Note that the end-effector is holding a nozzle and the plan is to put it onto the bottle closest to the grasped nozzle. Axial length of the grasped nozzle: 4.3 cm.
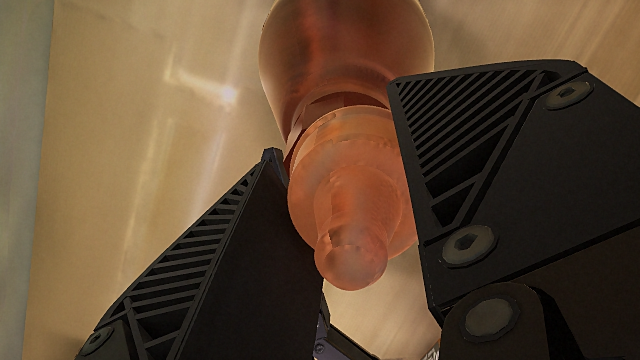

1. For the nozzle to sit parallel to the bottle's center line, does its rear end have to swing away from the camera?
yes
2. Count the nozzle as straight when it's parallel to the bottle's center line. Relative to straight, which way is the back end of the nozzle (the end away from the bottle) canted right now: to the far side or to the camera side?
Camera side
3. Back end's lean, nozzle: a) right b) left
b
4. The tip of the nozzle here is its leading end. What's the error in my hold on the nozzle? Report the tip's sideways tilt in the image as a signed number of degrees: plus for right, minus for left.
4°
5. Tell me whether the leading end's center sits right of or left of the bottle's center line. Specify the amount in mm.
right, 6 mm
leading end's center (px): [362, 174]
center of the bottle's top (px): [336, 168]
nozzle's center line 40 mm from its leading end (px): [352, 263]
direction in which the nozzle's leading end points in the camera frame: [0.11, -0.37, 0.92]
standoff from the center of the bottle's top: 3 mm
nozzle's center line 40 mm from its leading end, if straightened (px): [368, 294]
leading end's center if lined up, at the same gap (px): [336, 174]
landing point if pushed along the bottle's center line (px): [361, 168]
